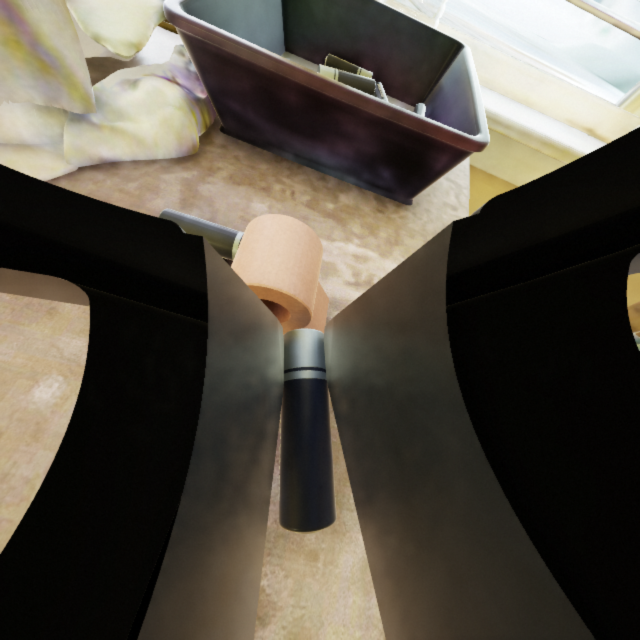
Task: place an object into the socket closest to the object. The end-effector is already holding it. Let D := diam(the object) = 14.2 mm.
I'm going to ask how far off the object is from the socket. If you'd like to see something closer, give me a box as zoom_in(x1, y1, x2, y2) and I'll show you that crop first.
zoom_in(100, 250, 440, 590)
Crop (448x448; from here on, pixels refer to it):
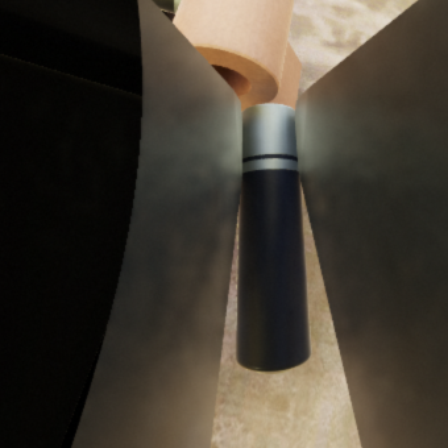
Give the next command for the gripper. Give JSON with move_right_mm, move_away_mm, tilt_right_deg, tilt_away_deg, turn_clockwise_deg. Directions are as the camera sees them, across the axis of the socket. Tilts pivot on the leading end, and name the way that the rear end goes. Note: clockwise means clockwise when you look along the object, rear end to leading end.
{"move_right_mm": -13.2, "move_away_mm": -2.5, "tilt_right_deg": -11, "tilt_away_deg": 1, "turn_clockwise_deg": 0}
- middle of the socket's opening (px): (219, 81)
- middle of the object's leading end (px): (268, 109)
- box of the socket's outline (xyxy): [187, 64, 251, 96]
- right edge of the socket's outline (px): (251, 88)
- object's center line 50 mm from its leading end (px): (274, 361)
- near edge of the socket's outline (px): (220, 65)
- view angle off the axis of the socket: 64°
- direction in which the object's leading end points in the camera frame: [-0.05, -0.90, 0.43]
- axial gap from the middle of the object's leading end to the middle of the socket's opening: 4 mm
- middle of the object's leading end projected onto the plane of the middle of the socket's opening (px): (270, 97)
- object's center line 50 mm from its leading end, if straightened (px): (223, 362)
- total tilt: 11°
